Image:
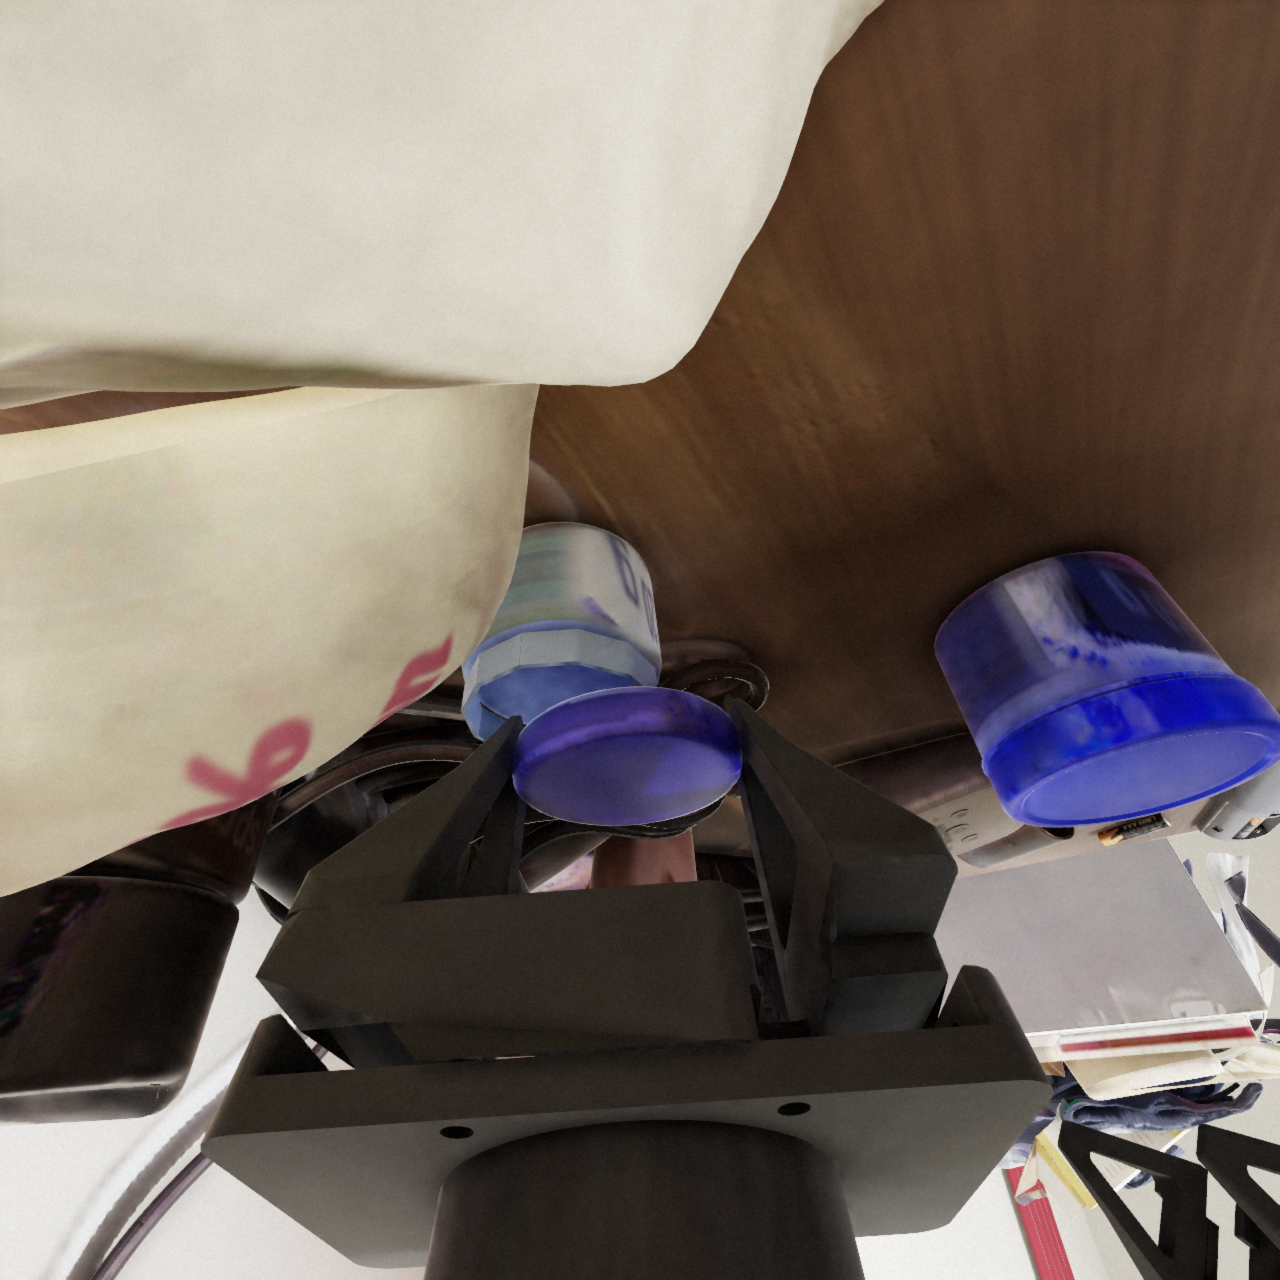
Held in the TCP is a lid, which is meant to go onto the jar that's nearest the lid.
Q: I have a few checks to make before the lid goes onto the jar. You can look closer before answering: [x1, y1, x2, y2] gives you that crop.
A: [290, 390, 870, 970]
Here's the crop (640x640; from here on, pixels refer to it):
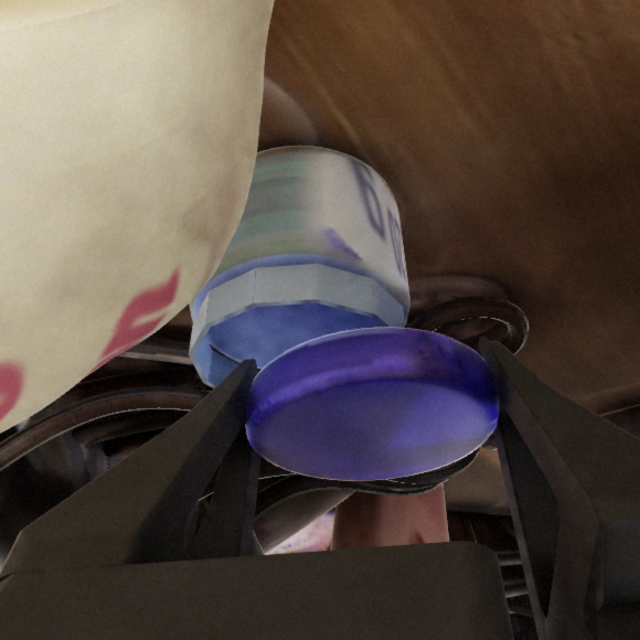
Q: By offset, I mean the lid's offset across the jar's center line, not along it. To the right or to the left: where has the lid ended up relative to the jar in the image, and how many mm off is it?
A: To the right, 17.8 mm
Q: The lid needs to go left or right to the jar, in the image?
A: Left
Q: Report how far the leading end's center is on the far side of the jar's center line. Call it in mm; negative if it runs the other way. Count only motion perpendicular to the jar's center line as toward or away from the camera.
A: 2.7
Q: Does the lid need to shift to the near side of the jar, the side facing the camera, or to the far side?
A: near
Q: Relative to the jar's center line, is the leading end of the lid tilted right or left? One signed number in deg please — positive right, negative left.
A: 0
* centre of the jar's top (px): (301, 362)
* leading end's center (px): (373, 387)
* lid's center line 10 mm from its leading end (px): (375, 425)
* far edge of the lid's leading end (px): (369, 437)
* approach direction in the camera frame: [-0.06, -0.79, 0.61]
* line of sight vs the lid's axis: 62°
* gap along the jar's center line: 6.1 mm
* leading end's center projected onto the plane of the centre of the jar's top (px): (372, 365)
